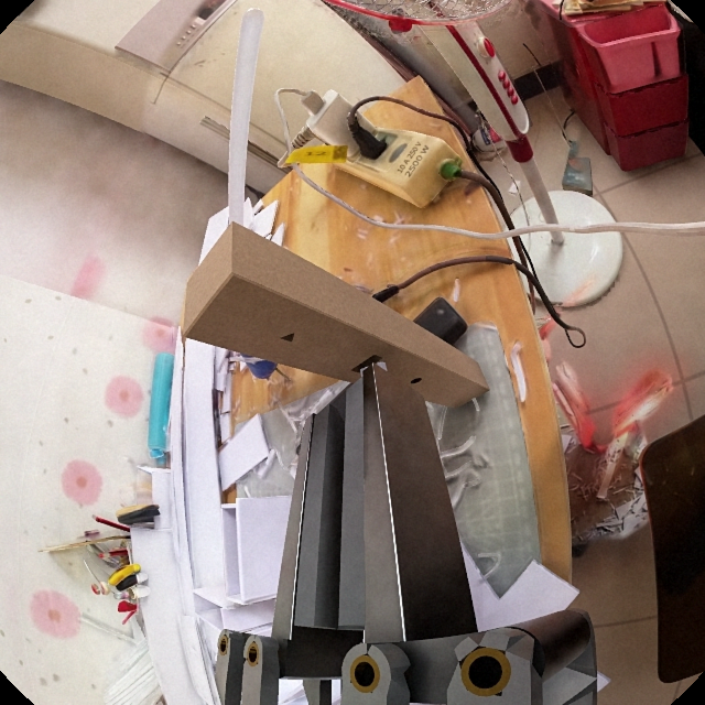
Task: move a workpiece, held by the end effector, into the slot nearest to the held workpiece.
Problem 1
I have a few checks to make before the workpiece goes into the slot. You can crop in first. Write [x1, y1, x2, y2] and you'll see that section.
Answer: [300, 310, 420, 430]
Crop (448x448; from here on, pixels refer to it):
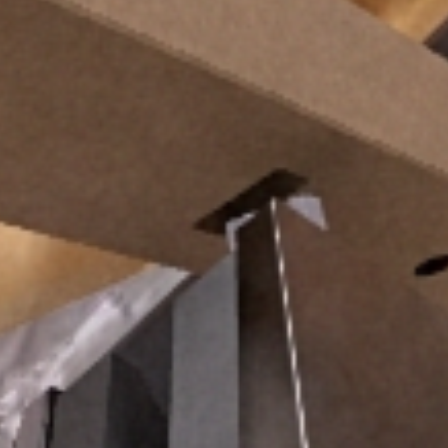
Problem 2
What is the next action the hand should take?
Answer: Swing the workpiece's tail end 5° right and 15° towards the camera, pivoting on its leading end. Shift the workpiece 1.6 mm left and 0.8 mm away from the camera. Then slide it straight in.
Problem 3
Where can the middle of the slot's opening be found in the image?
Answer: (250, 203)
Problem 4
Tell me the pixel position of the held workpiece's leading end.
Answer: (271, 209)
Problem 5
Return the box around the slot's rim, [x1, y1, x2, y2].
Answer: [188, 167, 312, 237]
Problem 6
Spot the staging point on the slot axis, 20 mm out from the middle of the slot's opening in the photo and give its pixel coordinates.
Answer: (314, 414)
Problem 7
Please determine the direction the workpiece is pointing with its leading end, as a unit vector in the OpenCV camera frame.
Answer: [-0.20, -0.95, 0.25]
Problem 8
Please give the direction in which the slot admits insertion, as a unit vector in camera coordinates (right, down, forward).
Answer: [-0.24, -0.84, 0.49]
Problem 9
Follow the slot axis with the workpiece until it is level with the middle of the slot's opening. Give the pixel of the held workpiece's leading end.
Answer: (266, 194)
